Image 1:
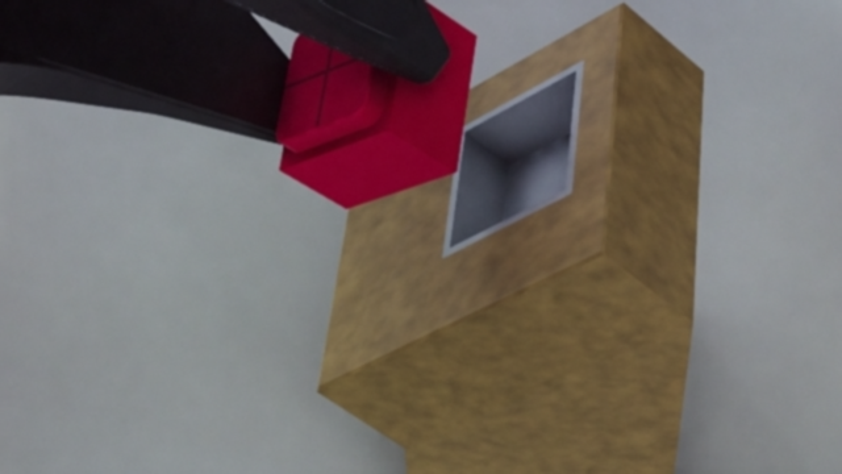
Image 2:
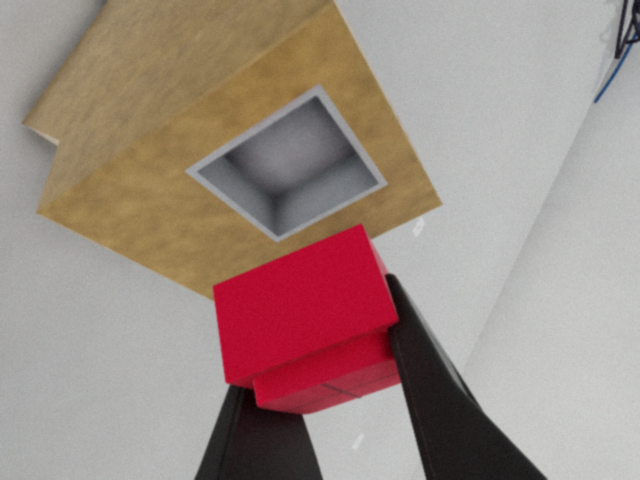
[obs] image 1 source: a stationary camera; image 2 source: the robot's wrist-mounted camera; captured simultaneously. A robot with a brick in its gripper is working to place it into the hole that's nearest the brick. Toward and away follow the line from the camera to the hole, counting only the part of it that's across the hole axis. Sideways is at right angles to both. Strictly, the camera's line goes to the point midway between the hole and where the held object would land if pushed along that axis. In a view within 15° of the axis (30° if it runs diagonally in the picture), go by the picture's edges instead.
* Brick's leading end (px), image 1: (411, 123)
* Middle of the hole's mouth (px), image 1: (513, 159)
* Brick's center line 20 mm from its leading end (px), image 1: (341, 79)
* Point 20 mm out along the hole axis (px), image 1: (447, 109)
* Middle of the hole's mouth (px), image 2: (294, 178)
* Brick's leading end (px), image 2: (313, 282)
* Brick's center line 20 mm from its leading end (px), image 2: (337, 371)
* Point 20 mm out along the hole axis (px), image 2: (306, 241)
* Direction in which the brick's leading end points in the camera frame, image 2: [-0.25, -0.82, 0.51]
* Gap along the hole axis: 26.2 mm
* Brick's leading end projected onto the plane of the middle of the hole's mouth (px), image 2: (296, 198)
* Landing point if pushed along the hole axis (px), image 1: (498, 189)
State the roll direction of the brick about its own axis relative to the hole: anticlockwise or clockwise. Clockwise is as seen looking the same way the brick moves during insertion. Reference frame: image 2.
Clockwise
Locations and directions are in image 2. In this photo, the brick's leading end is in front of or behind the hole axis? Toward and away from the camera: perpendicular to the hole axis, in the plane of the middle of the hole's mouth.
Behind
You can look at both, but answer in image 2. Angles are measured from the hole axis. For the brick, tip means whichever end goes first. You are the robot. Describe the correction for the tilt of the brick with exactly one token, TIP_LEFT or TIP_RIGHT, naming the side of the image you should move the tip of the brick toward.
TIP_RIGHT
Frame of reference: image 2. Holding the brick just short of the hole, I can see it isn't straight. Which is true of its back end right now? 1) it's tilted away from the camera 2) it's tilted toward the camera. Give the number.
1
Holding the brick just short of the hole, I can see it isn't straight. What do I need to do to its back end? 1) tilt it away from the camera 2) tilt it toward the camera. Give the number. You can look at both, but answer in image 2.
2
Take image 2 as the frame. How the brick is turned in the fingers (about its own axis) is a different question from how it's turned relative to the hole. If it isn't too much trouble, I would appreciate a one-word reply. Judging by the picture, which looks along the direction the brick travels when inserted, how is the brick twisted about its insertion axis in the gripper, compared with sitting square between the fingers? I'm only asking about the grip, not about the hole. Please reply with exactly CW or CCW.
CW
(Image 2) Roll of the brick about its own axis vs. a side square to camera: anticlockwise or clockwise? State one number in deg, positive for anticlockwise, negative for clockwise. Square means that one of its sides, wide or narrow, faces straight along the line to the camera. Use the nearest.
14
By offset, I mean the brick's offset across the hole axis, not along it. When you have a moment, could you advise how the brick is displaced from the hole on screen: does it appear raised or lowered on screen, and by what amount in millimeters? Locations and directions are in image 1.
Lowered, 6.9 mm
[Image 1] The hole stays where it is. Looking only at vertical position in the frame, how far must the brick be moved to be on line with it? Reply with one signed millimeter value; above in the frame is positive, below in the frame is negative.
+6.9 mm
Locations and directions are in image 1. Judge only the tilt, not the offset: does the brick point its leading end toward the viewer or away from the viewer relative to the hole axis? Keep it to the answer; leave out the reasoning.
Away
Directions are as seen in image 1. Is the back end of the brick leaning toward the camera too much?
Yes
